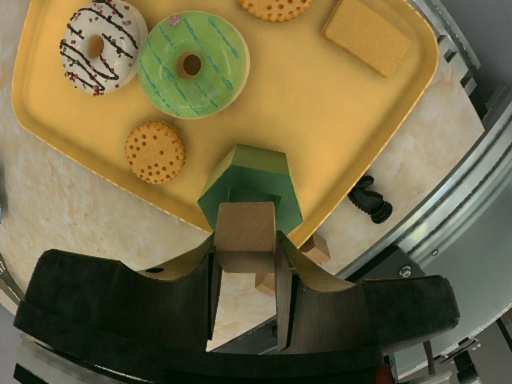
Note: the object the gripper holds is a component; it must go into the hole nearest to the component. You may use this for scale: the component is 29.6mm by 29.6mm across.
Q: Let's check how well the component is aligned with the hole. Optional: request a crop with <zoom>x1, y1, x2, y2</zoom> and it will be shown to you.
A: <zoom>160, 140, 320, 300</zoom>
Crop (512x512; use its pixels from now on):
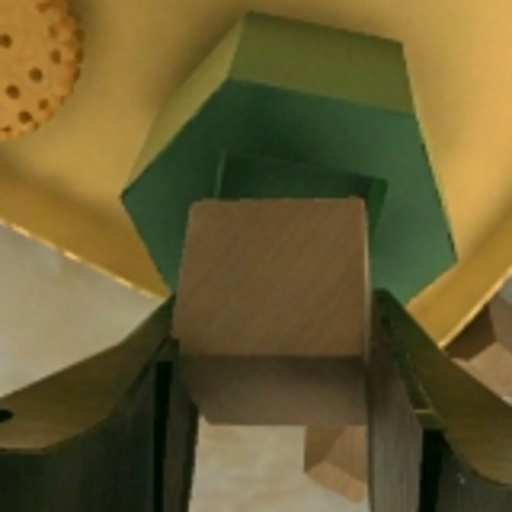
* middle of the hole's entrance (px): (290, 233)
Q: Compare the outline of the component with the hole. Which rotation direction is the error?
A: Counterclockwise
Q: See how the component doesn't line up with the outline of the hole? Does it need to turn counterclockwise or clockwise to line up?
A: clockwise
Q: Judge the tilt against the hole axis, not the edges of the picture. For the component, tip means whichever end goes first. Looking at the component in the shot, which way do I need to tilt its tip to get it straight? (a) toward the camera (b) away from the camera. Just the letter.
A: b
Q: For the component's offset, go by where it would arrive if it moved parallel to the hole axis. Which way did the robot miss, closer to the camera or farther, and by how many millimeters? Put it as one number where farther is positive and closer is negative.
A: -4 mm
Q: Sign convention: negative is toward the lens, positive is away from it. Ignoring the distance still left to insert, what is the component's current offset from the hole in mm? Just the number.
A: -4
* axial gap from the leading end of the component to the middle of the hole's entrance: 11 mm
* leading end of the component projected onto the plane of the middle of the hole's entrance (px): (289, 214)
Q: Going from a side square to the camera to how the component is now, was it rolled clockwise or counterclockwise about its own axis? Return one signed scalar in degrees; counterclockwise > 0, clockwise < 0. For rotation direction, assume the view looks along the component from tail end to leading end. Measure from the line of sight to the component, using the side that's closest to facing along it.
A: +9
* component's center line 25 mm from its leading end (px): (277, 371)
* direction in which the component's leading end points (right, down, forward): [0.05, -0.77, 0.64]
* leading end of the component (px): (286, 246)
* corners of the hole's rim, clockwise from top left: (222, 147), (390, 180), (351, 308), (200, 280)
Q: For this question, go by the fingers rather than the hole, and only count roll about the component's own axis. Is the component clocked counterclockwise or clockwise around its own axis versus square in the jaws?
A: counterclockwise
